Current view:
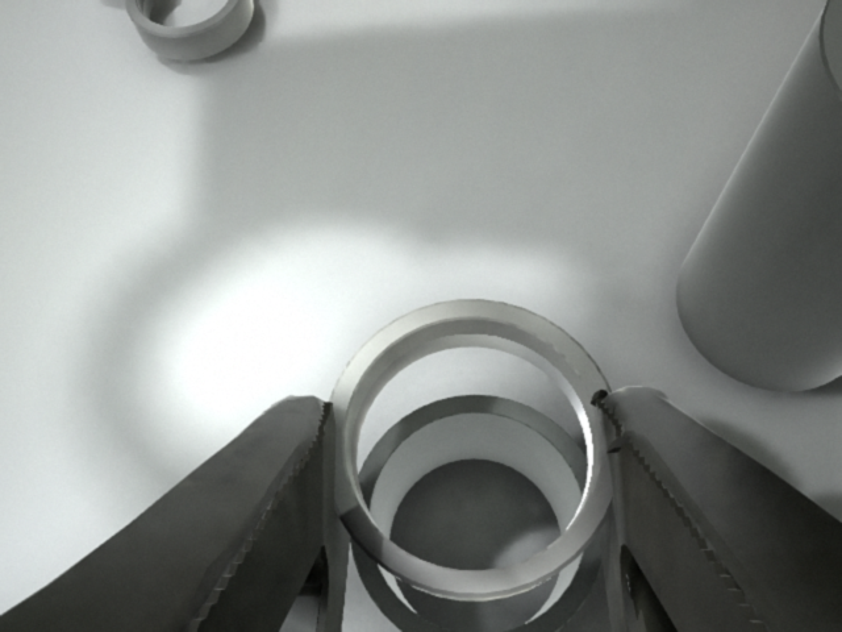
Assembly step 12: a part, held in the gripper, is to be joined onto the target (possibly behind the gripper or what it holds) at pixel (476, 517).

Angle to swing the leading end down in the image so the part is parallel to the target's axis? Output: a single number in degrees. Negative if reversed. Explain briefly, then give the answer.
Leading end at (471, 455)
10 mm back along its center line: (470, 430)
If it were straight, that would be at (471, 428)
The difference has a component of 2.6 px down in the image
At about 11.65 px/mm, that's 2.6 / 11.65 = 0.2 mm
Its rear end leans asin(0.2 / 10) = 1° that way, so its leading end points up in the image
Answer: +1
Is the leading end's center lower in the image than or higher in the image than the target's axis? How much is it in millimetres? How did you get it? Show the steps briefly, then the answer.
Leading end at (471, 455), target at (476, 517)
Gap along the axis ≈ 6.2 mm
Pushed straight on, it lands at (471, 469)
Its miss has a component of 47.7 px up in the image
Scale that way ≈ 9.92 px/mm
Offset = 47.7 / 9.92 = 4.8 mm
Answer: Higher, 4.8 mm
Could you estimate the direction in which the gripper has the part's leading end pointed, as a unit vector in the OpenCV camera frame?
[0.07, 0.37, 0.92]
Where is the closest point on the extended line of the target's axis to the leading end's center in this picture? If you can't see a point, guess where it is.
(477, 506)
